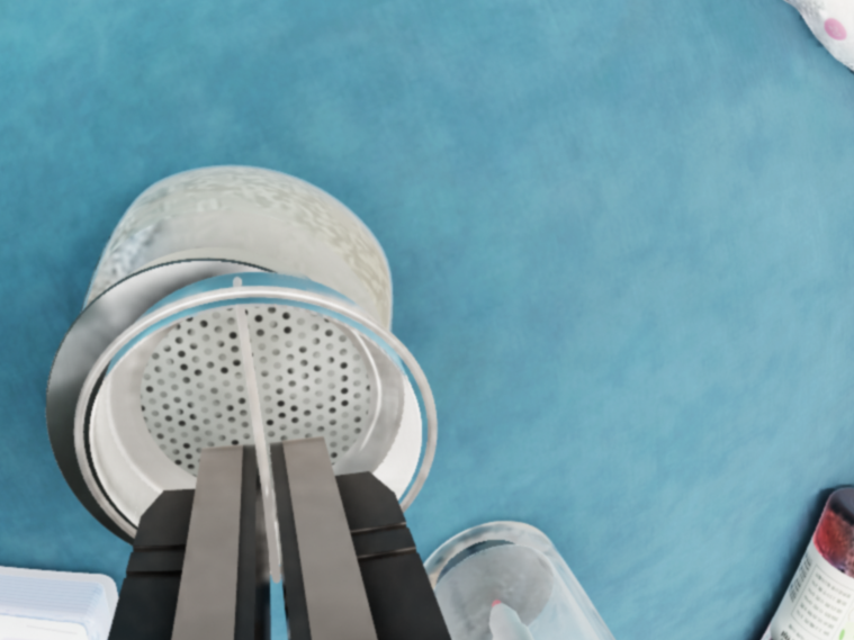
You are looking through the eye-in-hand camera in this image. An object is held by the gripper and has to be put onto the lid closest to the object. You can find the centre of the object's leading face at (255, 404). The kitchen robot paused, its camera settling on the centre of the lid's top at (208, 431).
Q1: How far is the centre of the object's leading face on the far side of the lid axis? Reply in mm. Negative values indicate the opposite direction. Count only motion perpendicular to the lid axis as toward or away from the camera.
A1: -12.0
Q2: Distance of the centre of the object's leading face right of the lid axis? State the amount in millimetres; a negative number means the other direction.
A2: 7.0
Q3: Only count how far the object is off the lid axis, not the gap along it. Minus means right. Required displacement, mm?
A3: 7.0 mm
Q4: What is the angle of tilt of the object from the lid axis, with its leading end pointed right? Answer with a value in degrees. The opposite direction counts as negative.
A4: -5
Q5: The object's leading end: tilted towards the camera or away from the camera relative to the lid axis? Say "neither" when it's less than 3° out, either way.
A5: Towards
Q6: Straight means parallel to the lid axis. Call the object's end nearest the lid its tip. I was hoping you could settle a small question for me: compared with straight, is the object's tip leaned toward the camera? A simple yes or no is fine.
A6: Yes
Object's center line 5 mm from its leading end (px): (255, 423)
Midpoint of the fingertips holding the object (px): (270, 534)
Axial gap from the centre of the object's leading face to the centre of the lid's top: 12.7 mm
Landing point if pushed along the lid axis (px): (257, 378)
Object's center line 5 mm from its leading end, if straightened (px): (254, 416)
